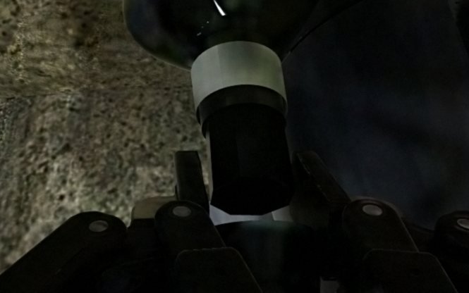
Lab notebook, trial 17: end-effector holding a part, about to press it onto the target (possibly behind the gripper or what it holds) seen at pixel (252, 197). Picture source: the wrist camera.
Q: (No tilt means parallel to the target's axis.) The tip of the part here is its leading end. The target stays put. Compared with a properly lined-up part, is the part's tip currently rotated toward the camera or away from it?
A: The tip is rotated 11° toward the camera.
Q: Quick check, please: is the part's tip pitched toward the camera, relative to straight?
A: Yes
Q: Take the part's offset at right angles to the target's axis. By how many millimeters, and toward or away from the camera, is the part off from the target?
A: 4.6 mm toward the camera.
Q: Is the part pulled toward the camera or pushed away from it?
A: pulled
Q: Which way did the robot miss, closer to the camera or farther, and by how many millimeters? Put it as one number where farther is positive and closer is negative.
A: -4.6 mm
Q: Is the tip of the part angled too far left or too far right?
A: Too far right
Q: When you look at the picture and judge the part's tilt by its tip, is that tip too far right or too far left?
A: The tip is too far right.
